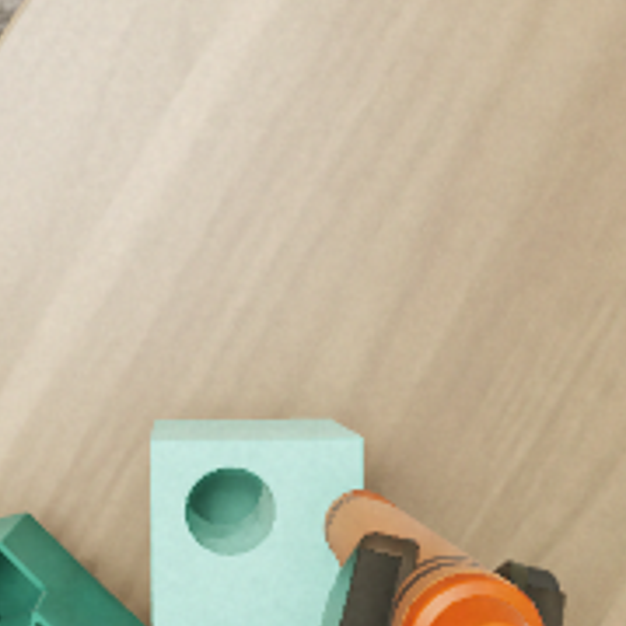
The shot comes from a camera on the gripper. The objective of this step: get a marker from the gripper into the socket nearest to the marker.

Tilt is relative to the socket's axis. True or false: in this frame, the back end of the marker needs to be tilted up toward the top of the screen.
False
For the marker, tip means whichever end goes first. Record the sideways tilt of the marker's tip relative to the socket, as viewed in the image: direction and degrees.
Right, 3°
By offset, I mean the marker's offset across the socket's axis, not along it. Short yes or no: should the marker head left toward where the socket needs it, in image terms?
Yes
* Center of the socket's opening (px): (230, 511)
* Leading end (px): (359, 524)
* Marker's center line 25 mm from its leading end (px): (374, 541)
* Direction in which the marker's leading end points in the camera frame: [-0.05, 0.18, 0.98]
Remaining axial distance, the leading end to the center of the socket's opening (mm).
Hard to tell when looking along the axis: about 3 to 27 mm. A look from the side would help.
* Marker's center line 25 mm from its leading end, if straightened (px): (383, 549)
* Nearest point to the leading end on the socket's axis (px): (233, 523)
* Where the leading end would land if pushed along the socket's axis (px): (348, 512)
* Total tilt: 5°
